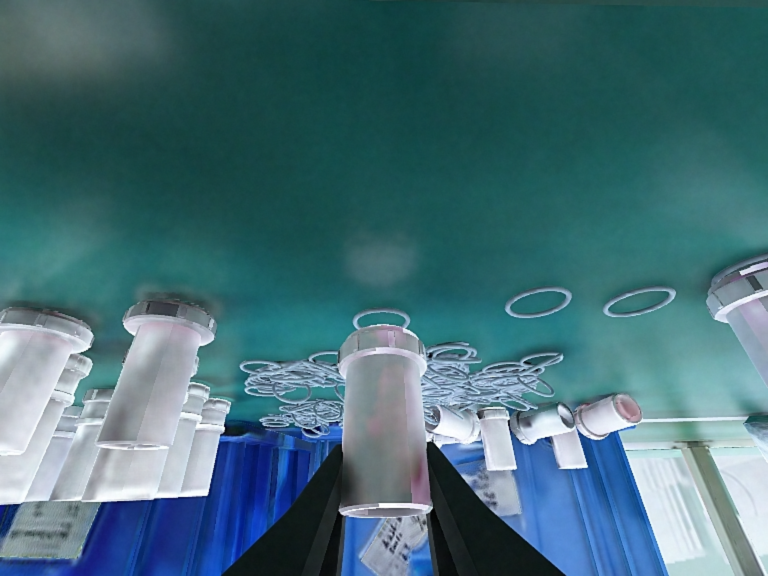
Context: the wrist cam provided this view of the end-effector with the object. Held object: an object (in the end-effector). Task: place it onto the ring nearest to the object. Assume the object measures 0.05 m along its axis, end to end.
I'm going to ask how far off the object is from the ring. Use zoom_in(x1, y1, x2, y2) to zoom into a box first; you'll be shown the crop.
zoom_in(160, 160, 530, 530)
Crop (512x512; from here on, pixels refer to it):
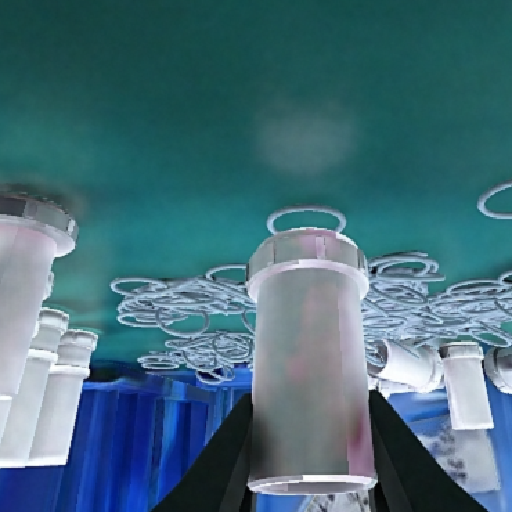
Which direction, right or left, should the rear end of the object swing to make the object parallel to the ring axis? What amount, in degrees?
0 deg
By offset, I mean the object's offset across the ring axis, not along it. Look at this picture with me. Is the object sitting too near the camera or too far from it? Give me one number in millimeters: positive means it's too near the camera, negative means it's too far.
+15.4 mm
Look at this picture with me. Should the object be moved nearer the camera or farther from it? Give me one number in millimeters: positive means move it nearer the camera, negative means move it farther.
-15.4 mm
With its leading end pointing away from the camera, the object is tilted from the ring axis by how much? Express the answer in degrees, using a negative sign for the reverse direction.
9
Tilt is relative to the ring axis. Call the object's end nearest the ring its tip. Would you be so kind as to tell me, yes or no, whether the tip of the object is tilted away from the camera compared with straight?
Yes
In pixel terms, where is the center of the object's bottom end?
x=307, y=254
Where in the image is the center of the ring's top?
x=306, y=226
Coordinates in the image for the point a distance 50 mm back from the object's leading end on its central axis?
x=312, y=485
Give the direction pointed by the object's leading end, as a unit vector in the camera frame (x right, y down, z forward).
[-0.02, -0.77, 0.64]
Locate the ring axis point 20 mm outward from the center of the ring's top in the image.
x=307, y=291
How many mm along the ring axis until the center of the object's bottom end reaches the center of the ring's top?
15.1 mm
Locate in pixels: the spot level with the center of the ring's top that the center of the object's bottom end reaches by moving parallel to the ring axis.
x=306, y=202
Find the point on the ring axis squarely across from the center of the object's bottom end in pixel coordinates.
x=307, y=274
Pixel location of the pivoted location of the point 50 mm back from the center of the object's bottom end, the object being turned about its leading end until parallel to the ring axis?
x=313, y=487
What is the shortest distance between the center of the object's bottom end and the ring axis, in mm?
15.4 mm
